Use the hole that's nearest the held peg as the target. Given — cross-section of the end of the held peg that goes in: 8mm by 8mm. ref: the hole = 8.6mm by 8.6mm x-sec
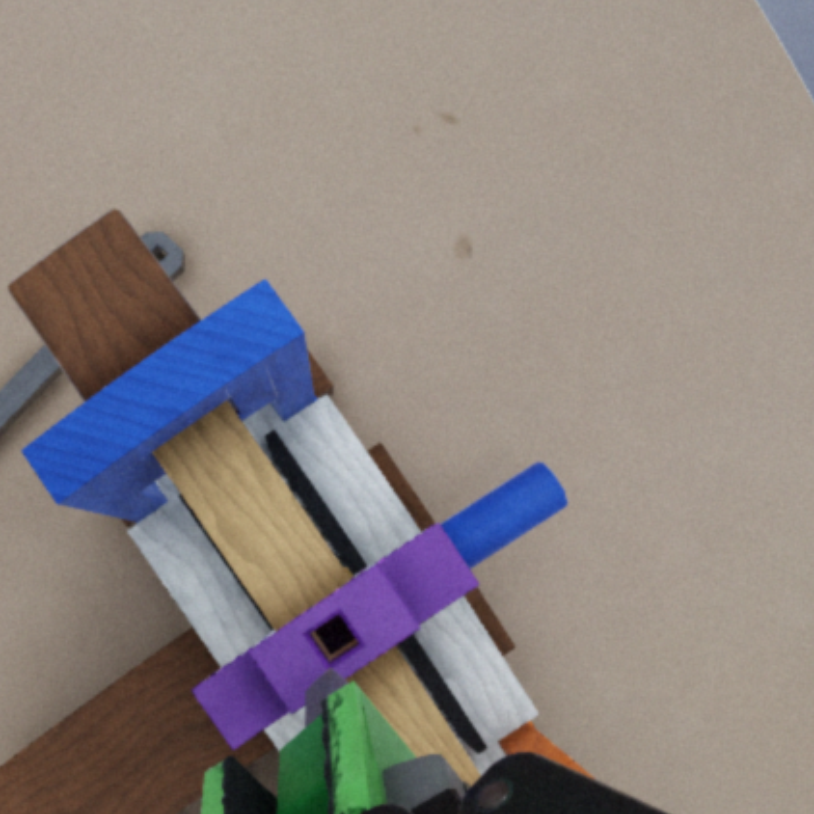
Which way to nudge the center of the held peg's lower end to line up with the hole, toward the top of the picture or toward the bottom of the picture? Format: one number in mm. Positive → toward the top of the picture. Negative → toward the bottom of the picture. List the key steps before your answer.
Leading end at (330, 680), hole at (334, 639)
Gap along the axis ≈ 11.7 mm
Pushed straight in, it lands at (331, 675)
Its miss has a component of 35.8 px toward the bottom of the picture
Scale that way ≈ 4.33 px/mm
Offset = 35.8 / 4.33 = 8.3 mm
Answer: 8.3
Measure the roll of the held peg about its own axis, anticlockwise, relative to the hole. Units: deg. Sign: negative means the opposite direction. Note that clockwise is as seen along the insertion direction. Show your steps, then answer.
Across its leading end, its midline runs from (320, 689) to (340, 672)
Matched to the hole, that would run from (319, 687) to (341, 674)
So it's rolled about 11° anticlockwise
Answer: 11
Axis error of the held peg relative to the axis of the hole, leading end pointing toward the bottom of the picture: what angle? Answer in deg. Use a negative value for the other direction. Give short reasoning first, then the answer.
Leading end at (330, 680)
10 mm back along its center line: (331, 703)
If it were straight, that would be at (329, 686)
The difference has a component of 18.1 px toward the bottom of the picture
At about 4.74 px/mm, that's 18.1 / 4.74 = 3.8 mm
Its tail end leans asin(3.8 / 10) = 22° that way, so its leading end points toward the top of the picture
Answer: -22
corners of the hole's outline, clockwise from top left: (305, 634), (339, 611), (362, 645), (328, 667)
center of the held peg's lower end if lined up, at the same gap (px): (333, 643)
